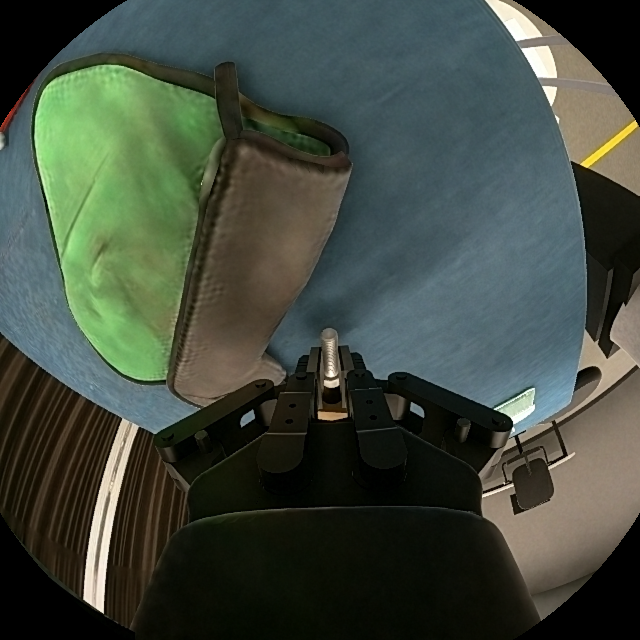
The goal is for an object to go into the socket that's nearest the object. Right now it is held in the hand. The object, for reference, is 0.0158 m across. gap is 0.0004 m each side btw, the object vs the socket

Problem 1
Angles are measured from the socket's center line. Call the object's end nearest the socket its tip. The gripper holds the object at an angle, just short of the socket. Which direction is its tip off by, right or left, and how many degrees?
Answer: Left, 7 degrees

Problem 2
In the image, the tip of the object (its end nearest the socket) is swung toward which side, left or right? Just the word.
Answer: left

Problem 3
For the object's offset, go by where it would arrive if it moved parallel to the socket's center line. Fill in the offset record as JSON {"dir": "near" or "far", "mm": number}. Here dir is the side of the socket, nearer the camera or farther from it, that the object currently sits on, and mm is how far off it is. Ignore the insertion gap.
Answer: {"dir": "far", "mm": 10.8}

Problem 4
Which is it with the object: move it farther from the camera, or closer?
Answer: Move it closer to the camera, 10.8 mm.

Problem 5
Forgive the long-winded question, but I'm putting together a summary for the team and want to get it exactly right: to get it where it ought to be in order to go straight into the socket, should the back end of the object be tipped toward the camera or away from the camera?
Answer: Away

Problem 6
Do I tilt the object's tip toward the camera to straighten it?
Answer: Yes.
